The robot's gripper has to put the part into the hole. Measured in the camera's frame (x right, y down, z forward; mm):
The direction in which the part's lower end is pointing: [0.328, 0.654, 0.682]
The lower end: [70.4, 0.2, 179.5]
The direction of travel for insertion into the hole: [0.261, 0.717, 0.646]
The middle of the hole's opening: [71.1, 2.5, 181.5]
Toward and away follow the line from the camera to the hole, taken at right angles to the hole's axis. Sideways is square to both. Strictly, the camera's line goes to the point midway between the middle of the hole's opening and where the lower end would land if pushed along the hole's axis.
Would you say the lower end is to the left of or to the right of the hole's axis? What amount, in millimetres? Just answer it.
0 mm

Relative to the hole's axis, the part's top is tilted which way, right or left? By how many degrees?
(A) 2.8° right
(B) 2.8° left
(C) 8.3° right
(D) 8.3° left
B

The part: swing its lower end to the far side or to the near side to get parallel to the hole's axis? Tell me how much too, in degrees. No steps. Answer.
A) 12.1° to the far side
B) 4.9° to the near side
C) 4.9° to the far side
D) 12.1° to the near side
B
